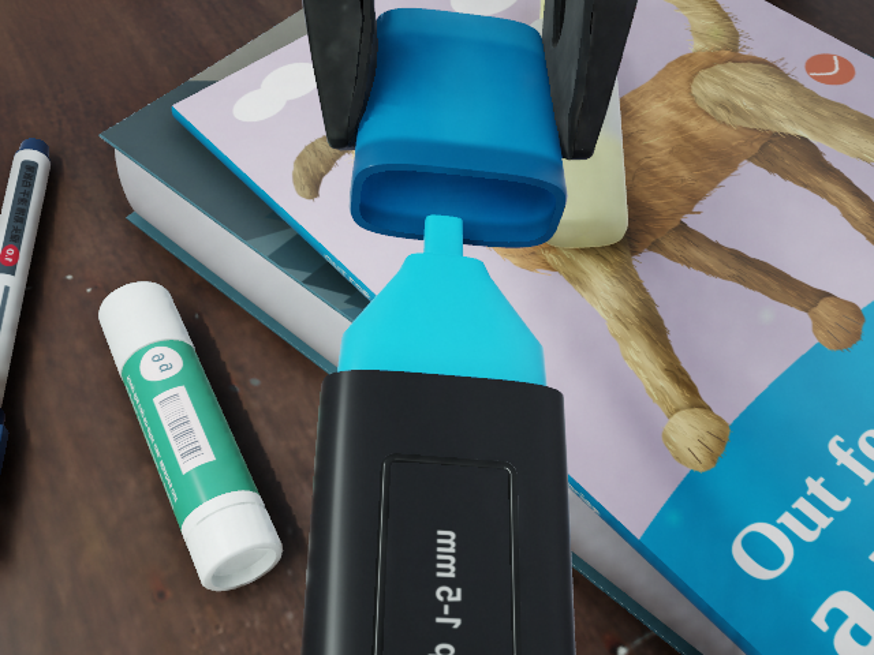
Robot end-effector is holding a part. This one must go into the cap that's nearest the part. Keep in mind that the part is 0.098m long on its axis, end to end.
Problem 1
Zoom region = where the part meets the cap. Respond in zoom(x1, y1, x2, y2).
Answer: zoom(250, 130, 690, 570)
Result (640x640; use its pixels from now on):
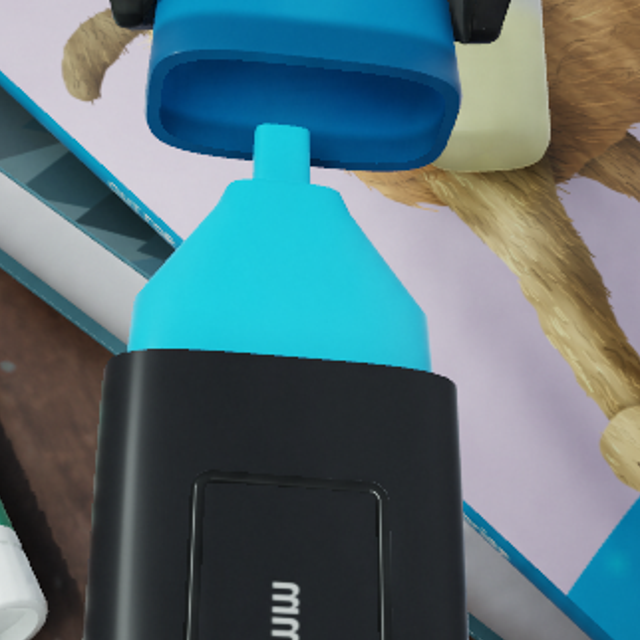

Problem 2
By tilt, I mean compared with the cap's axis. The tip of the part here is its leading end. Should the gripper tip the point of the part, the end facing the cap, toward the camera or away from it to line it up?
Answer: Away from it

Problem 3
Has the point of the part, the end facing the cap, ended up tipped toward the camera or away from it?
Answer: Toward the camera

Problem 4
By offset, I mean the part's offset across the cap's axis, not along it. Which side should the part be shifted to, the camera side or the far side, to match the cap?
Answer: The camera side, 0.7 mm.

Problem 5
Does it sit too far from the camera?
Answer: Yes.

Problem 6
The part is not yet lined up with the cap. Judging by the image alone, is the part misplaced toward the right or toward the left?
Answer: Toward the left

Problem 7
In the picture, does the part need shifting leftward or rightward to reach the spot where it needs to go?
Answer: It needs shifting rightward.

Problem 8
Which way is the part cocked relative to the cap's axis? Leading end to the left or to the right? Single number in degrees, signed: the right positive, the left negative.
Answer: 1

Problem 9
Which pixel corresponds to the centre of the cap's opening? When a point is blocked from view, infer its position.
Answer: [302, 113]

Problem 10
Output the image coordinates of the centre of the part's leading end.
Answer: [282, 124]

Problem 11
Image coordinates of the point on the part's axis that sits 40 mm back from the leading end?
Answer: [274, 577]

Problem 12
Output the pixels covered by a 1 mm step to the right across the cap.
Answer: 11.6

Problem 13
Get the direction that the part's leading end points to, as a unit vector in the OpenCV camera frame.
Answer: [0.02, -0.88, 0.48]

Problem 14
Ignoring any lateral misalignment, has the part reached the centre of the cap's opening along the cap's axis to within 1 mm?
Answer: Yes

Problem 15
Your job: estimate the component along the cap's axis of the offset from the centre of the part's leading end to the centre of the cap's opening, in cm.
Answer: 0.07 cm

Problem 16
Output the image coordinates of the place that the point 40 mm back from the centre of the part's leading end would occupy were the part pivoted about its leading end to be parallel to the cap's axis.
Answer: [279, 550]

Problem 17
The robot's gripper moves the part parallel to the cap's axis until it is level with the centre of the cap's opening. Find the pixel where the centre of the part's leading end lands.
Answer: [282, 119]

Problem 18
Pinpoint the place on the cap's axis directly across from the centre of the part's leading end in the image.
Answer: [302, 119]
